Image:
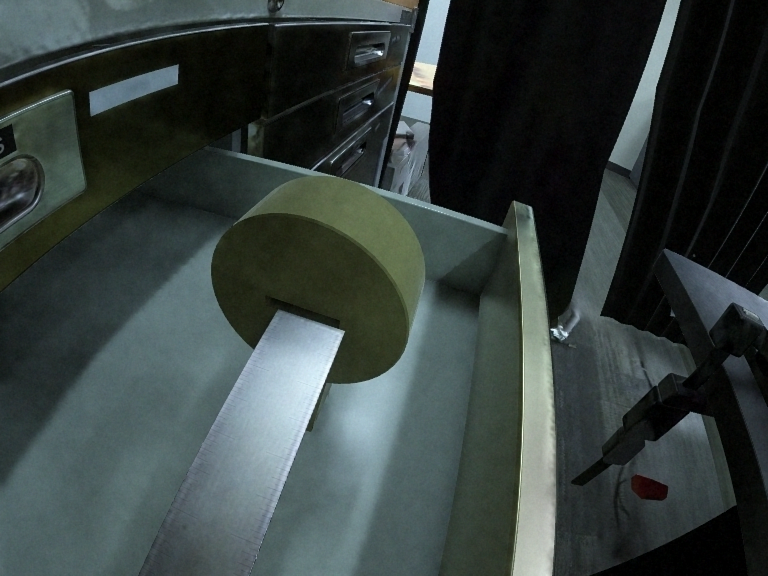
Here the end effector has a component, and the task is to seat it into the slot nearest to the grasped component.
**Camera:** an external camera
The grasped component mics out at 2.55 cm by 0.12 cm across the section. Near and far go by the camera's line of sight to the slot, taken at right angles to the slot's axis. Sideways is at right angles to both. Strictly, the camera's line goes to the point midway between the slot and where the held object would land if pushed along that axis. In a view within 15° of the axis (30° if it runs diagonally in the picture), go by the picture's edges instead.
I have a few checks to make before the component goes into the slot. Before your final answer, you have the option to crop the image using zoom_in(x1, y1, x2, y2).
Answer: zoom_in(20, 170, 410, 560)
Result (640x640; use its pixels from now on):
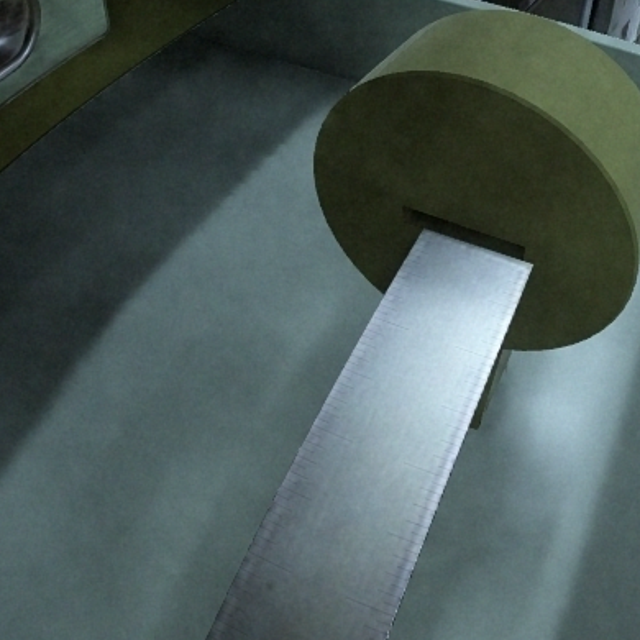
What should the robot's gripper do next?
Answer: Swing the component's tail end 3 degrees left, pivoting on its leading end. Move the component 5 mm left and 3 mm away from the camera. Then slide it straight in.
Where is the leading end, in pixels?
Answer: [477, 247]
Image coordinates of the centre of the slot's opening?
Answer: [461, 234]
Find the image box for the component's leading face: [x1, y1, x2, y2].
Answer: [423, 227, 534, 267]
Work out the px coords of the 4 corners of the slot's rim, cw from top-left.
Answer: [402, 205], [525, 246], [522, 263], [402, 221]
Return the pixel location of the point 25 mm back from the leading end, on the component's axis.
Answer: [433, 337]
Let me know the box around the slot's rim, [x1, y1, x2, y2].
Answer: [402, 205, 525, 263]
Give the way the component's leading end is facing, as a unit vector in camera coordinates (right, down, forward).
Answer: [0.22, -0.63, 0.74]
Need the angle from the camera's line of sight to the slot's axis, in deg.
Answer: 49
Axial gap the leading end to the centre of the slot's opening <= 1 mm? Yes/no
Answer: no
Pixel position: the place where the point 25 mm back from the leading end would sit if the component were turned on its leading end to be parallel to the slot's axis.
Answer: [428, 333]
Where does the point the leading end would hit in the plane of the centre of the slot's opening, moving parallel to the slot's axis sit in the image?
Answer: [483, 237]
